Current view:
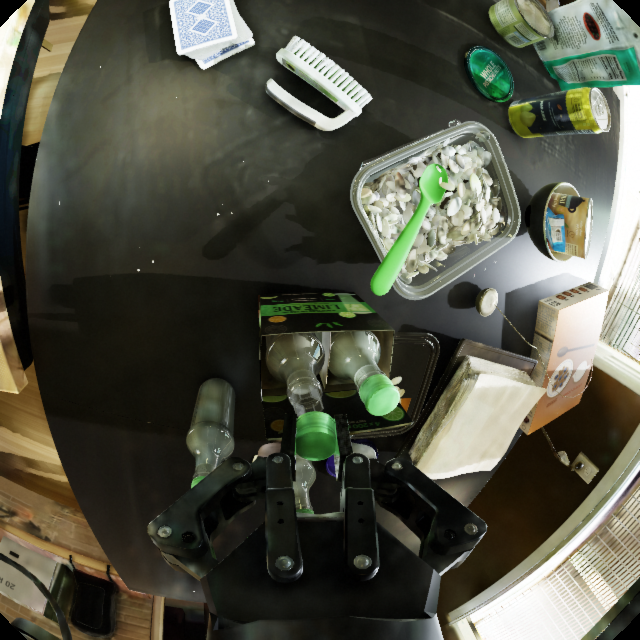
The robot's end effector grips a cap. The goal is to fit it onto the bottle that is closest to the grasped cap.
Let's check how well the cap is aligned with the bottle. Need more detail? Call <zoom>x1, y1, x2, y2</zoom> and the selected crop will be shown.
<zoom>260, 360, 360, 460</zoom>
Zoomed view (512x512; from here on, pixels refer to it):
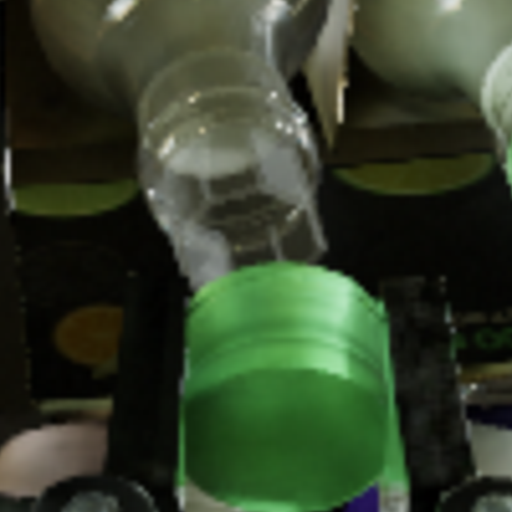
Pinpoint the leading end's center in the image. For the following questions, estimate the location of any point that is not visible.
(280, 341)
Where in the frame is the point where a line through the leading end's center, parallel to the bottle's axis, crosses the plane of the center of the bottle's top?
(253, 244)
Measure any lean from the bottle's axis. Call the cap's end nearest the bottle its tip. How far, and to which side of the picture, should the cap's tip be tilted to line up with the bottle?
9° to the left
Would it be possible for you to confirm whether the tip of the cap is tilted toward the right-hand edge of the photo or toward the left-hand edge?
It is tilted toward the right-hand edge.
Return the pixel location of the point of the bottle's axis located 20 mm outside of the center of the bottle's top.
(279, 348)
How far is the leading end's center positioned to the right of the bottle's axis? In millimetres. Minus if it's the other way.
0.4
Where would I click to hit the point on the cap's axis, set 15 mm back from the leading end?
(284, 431)
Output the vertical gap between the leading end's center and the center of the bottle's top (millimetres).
18.8 mm
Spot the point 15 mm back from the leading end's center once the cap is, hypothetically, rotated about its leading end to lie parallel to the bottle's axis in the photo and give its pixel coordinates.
(306, 428)
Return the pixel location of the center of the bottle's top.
(250, 246)
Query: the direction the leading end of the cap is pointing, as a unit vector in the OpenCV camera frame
[-0.04, -0.39, 0.92]
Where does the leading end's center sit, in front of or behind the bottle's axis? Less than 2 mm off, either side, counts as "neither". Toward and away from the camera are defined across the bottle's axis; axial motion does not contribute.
neither
